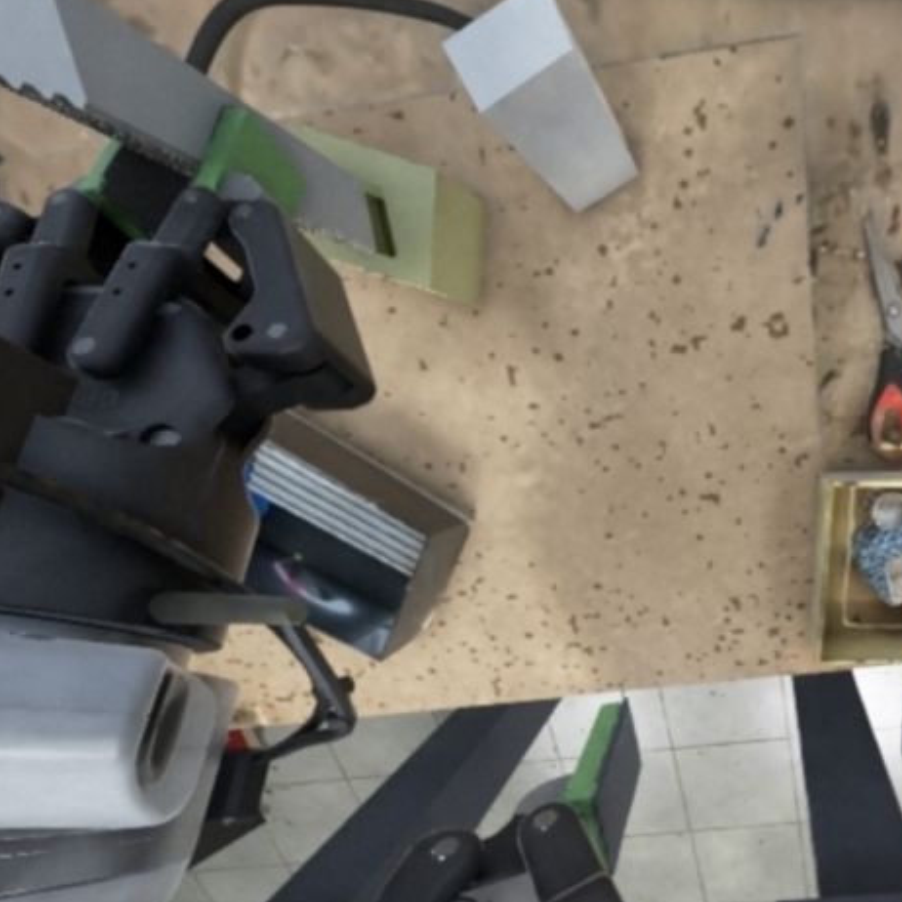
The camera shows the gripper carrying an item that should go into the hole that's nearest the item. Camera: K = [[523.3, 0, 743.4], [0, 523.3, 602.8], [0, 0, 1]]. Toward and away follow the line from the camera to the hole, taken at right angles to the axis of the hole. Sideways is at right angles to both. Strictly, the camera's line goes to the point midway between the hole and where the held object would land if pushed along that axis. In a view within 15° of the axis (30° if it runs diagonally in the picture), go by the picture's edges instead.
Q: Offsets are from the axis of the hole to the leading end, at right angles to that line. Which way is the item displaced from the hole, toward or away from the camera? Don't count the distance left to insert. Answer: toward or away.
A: toward
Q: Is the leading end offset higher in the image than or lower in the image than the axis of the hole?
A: lower
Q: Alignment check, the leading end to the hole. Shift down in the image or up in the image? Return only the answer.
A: up
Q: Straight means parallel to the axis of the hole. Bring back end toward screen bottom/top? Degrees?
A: Toward screen bottom, 4°
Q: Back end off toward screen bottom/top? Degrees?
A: Toward screen top, 4°
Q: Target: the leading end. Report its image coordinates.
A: [337, 208]
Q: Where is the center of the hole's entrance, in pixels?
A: [358, 214]
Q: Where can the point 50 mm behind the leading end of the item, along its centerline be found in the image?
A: [232, 149]
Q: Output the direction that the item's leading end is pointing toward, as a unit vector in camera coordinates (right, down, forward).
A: [0.01, -0.30, 0.96]
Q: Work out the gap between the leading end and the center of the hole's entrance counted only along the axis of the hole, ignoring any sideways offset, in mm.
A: 20 mm
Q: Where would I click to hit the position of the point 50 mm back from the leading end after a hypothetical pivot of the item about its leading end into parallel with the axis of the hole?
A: [233, 161]
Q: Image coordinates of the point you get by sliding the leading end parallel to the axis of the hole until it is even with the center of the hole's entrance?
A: [367, 222]
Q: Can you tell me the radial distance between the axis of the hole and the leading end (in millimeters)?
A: 5 mm
